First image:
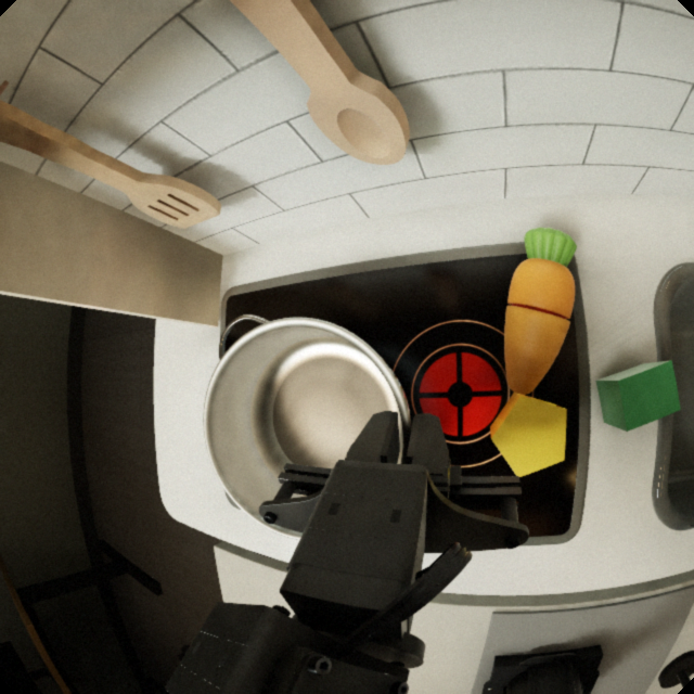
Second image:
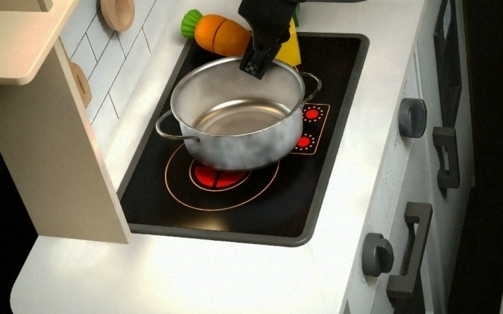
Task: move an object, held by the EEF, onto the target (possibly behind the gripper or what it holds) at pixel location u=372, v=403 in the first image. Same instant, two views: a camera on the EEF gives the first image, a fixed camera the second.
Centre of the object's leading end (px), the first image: x=327, y=421
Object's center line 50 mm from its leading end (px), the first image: x=293, y=435
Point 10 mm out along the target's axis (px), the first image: x=366, y=404
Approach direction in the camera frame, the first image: [0.40, 0.09, 0.91]
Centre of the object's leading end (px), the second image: x=244, y=138
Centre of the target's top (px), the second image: x=243, y=124
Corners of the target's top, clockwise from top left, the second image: x=196, y=32, x=362, y=37, x=301, y=238, x=110, y=221
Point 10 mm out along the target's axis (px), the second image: x=241, y=117
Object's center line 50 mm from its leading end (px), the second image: x=237, y=95
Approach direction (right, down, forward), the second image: [0.19, 0.69, 0.70]
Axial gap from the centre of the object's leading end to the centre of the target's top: 1.03 cm
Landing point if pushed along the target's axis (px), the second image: x=246, y=146
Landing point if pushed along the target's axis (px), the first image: x=334, y=419
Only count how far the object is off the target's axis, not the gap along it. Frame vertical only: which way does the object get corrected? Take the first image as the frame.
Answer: Toward the top
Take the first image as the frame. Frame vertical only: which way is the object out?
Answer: Toward the bottom
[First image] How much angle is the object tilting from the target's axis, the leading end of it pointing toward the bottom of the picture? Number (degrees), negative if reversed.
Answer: -3.7
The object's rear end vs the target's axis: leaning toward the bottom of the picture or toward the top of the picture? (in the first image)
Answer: Down
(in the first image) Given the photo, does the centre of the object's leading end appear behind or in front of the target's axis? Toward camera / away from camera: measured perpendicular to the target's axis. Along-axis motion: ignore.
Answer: Behind
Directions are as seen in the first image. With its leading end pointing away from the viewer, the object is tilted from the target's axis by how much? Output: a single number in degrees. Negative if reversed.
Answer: 5.8
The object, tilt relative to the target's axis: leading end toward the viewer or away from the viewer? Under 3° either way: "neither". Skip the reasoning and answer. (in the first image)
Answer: Away
